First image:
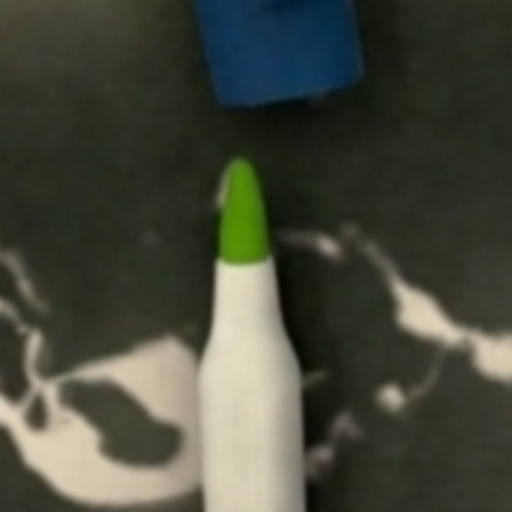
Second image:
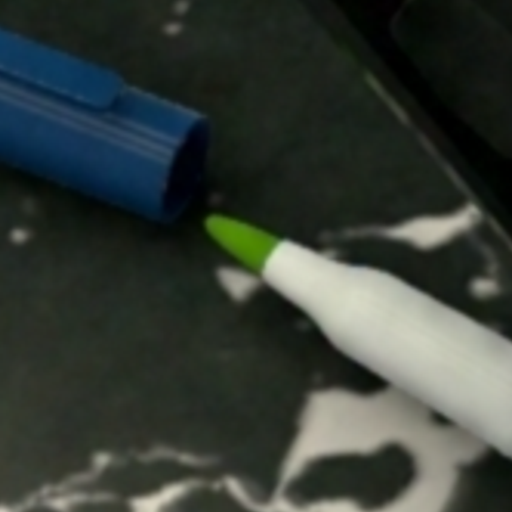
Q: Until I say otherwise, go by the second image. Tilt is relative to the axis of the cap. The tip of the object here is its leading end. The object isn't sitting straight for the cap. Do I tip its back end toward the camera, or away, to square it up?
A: Away
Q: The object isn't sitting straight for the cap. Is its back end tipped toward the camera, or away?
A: Toward
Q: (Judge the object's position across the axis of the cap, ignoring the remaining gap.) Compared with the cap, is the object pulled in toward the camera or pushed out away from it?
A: Pulled in
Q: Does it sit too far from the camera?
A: No.
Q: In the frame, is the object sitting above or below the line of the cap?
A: Below
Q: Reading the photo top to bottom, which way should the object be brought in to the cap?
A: Toward the top
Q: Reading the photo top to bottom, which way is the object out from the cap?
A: Toward the bottom
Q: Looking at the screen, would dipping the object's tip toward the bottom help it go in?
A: Yes
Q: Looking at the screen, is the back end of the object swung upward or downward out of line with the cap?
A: downward
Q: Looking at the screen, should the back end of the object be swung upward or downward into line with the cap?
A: upward
